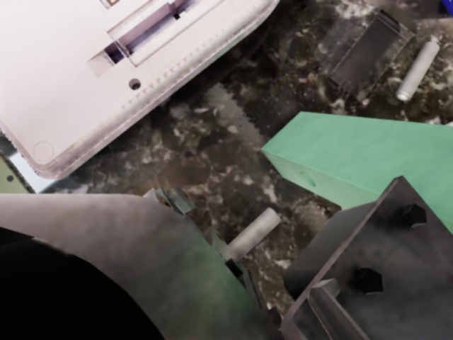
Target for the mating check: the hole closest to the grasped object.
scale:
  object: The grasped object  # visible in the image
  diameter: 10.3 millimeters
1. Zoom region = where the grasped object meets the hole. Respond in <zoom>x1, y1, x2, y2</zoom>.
<zoom>210, 150, 350, 290</zoom>
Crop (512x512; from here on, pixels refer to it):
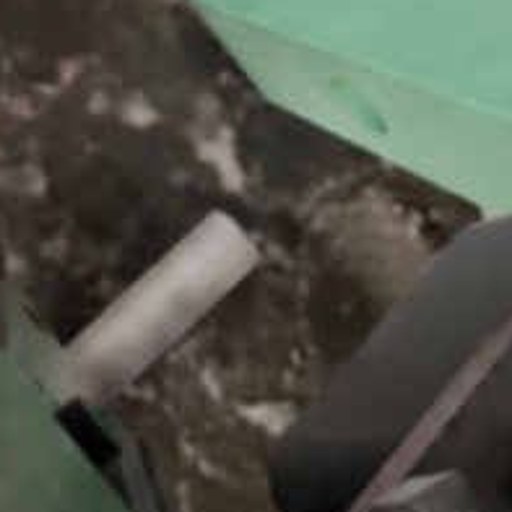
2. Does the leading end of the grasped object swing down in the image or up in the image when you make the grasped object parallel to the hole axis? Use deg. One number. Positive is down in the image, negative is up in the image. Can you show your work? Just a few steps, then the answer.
Leading end at (240, 232)
30 mm back along its center line: (95, 366)
If it were straight, that would be at (98, 369)
The difference has a component of 3.9 px up in the image
At about 6.76 px/mm, that's 3.9 / 6.76 = 0.6 mm
Its back end leans asin(0.6 / 30) = 1° that way, so its leading end points down in the image
=> -1
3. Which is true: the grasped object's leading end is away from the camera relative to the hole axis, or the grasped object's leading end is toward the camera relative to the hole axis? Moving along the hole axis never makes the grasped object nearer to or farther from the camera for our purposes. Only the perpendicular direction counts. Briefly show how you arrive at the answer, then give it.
Leading end at (240, 232), hole at (358, 105)
Gap along the axis ≈ 24.1 mm
Pushed straight in, it lands at (351, 125)
Its miss has a component of 19.0 px away from the camera
Scale that way ≈ 1.63 px/mm
Offset = 19.0 / 1.63 = 11.7 mm
=> away
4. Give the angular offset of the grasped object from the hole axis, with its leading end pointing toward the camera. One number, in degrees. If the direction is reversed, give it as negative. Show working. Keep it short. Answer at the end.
If it were straight, the grasped object would be seen about 84° from end-on
It's seen about 82° from end-on
Its back end leans 84 - 82 = 2° toward the camera, so its leading end points away from the camera
=> -2
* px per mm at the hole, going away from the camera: 1.7
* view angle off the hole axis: 75°
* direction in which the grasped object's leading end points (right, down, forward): [0.75, -0.66, 0.12]
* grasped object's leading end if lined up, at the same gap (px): (239, 219)
